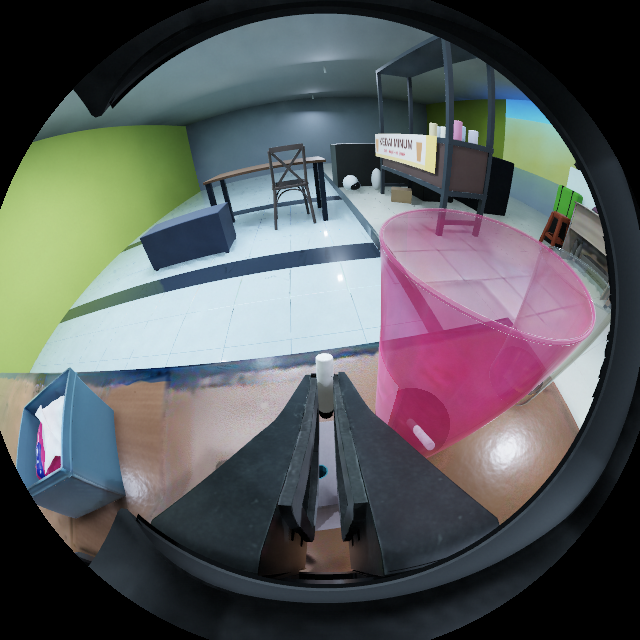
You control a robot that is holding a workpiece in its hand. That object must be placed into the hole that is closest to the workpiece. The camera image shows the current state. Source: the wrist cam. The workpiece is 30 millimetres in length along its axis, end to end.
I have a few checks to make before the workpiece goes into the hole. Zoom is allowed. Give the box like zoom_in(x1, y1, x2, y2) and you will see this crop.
zoom_in(220, 340, 400, 520)
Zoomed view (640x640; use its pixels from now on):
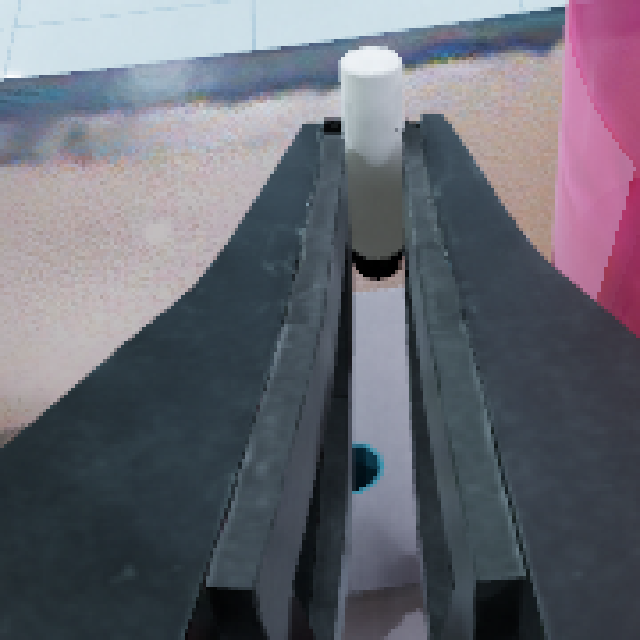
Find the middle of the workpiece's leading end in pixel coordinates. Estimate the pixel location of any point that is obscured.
[377, 274]
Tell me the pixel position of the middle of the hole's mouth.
[351, 468]
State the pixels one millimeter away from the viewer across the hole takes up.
5.4
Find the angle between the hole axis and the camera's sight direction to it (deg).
36
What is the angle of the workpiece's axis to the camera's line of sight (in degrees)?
48
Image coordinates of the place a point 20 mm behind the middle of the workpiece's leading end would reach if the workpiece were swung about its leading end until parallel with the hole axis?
[373, 138]
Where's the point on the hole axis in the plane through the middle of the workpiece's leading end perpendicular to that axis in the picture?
[341, 308]
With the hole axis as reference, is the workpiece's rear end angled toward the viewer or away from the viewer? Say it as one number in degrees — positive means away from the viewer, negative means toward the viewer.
-1
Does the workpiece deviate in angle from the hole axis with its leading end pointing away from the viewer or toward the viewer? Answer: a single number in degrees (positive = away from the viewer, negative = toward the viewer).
1
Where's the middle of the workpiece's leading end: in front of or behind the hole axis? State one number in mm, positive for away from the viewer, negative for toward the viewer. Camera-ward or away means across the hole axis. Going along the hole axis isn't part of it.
6.1
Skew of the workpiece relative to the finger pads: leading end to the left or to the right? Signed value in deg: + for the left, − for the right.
0
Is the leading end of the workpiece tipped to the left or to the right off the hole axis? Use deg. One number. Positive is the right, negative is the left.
1
